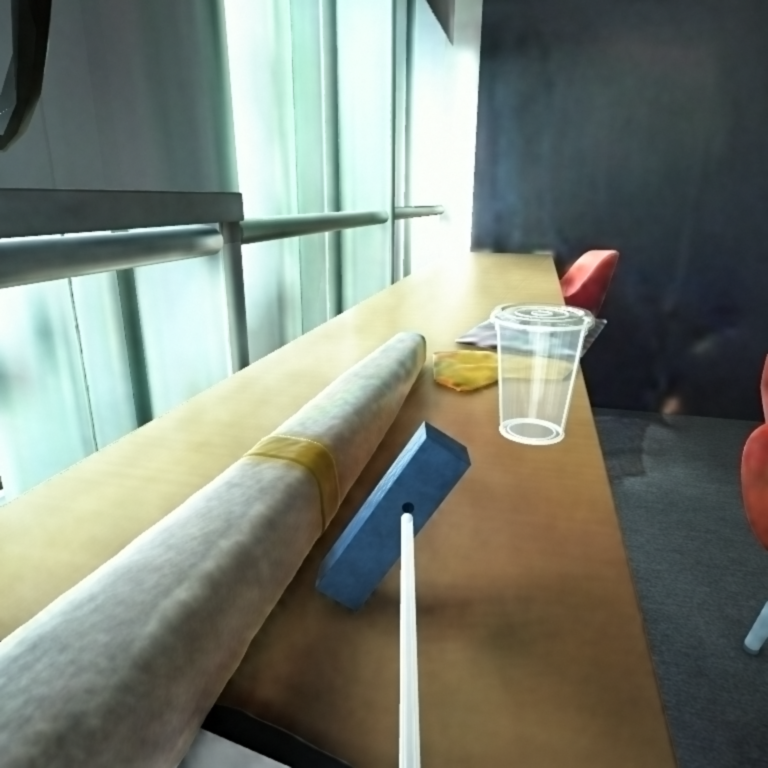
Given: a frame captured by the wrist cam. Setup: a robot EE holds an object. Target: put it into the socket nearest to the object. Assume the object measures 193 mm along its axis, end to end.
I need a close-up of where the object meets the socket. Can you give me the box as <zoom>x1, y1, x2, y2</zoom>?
<zoom>340, 470, 440, 570</zoom>
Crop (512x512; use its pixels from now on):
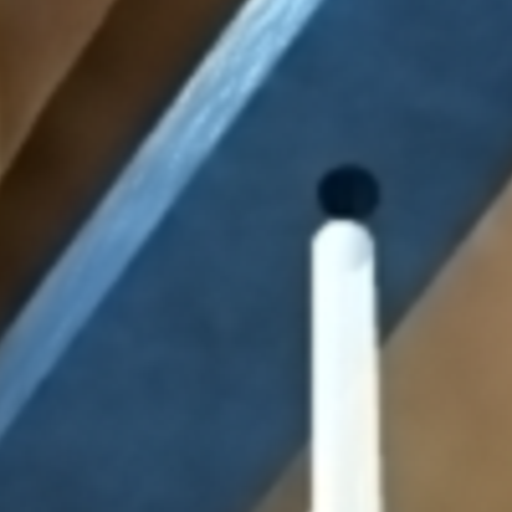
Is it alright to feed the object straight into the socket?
No. Move the object 0.7 mm right and 2.3 mm farther from the camera. Then push it straight in.
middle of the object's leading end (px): [343, 247]
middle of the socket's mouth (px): [348, 193]
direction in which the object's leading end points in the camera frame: [0.03, -0.29, 0.96]
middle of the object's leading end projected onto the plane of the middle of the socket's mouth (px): [341, 173]
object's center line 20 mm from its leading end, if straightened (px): [346, 360]
